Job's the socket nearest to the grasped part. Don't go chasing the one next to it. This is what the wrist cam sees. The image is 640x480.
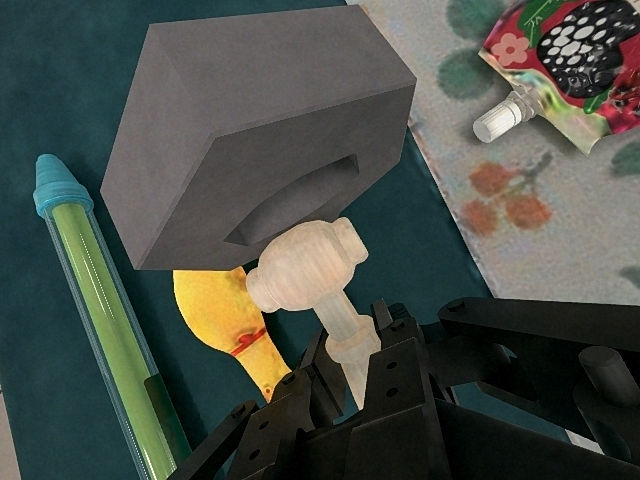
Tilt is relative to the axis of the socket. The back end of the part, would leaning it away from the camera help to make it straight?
No
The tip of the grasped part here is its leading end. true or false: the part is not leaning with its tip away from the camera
true
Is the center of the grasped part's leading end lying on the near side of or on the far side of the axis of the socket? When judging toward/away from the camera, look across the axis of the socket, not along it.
far side
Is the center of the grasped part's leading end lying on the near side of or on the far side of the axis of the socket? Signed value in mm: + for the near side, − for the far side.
-13
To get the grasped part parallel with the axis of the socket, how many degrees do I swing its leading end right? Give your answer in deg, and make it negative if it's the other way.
1
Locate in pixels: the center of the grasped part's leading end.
[286, 231]
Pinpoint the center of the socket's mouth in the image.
[295, 205]
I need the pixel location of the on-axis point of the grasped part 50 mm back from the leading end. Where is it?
[349, 333]
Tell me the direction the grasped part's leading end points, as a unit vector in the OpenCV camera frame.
[-0.51, -0.84, -0.17]
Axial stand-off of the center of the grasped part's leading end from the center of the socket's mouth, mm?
3 mm
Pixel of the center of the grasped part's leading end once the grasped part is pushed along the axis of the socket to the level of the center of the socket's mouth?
[282, 225]
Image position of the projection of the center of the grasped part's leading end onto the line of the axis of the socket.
[299, 212]
